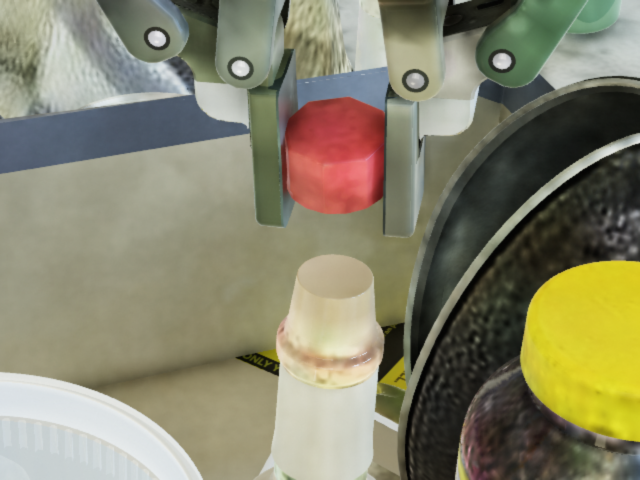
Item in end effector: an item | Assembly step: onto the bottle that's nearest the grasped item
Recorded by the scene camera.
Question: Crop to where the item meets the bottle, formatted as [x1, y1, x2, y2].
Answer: [170, 80, 490, 400]
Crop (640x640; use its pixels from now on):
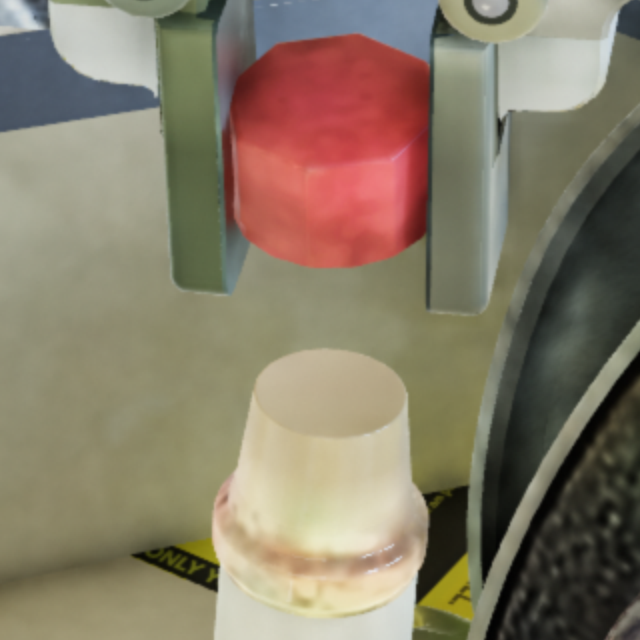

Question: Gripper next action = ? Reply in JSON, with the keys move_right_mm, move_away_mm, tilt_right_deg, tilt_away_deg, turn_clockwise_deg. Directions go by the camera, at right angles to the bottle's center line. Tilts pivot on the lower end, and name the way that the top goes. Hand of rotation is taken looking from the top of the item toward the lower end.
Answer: {"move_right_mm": 0.9, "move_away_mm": -2.5, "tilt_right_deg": 4, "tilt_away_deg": 7, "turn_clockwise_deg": 0}

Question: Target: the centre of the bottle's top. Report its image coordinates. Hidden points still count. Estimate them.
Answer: [330, 392]

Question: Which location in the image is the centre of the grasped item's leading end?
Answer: [336, 198]

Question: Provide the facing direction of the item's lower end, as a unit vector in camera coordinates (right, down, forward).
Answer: [0.03, 0.75, 0.66]

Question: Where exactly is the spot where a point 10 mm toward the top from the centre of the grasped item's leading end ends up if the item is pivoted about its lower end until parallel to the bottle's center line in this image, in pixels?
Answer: [341, 124]

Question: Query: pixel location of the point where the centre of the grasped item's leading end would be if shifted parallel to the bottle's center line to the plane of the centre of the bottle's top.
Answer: [323, 379]
